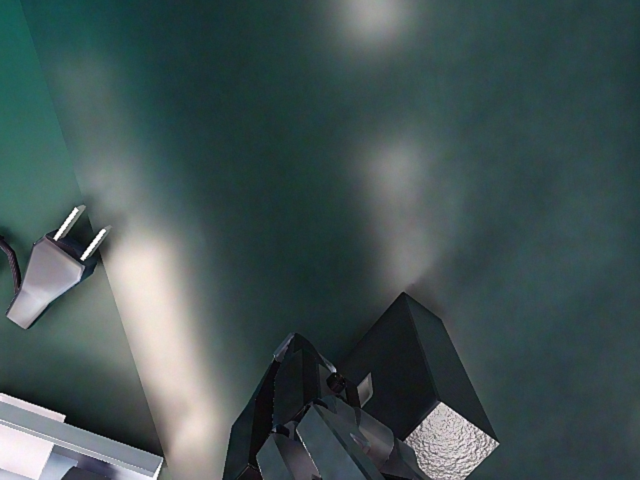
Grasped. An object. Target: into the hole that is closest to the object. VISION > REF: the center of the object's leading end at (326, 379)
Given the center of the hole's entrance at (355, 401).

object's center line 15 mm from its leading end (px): (293, 352)
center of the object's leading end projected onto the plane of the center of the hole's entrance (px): (357, 401)

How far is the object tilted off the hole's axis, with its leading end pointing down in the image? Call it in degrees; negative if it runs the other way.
4

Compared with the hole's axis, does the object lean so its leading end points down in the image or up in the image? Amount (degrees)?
down, 4°
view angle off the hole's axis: 69°
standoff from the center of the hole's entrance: 13.7 mm

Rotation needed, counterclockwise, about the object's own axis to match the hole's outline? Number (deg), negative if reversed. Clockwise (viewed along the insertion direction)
-19
